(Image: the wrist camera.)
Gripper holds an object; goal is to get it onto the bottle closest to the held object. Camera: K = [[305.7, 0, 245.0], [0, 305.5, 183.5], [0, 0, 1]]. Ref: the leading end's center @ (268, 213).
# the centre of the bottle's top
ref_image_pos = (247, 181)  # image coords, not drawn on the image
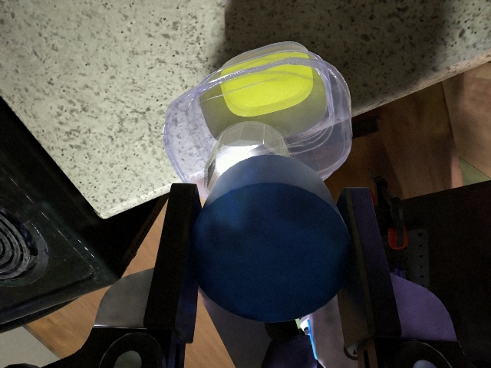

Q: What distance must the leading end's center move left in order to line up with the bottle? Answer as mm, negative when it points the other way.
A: 8.5

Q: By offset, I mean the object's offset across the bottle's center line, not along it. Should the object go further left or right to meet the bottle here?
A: left

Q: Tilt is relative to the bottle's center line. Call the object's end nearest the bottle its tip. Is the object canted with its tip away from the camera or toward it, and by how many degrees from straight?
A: Tip away from the camera, 6°

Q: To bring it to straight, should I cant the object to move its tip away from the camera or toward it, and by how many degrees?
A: Tip toward the camera, 6°

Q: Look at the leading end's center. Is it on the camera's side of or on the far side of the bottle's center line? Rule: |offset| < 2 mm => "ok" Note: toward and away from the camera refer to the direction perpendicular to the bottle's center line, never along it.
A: ok

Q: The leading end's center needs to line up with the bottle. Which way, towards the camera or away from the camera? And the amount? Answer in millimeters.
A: Away, 0.4 mm

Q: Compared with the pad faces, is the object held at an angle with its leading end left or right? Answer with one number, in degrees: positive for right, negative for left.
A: 2

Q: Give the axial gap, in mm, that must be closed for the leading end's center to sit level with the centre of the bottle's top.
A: 22.7 mm

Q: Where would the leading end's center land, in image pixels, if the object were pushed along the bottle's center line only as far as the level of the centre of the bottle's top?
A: (268, 182)
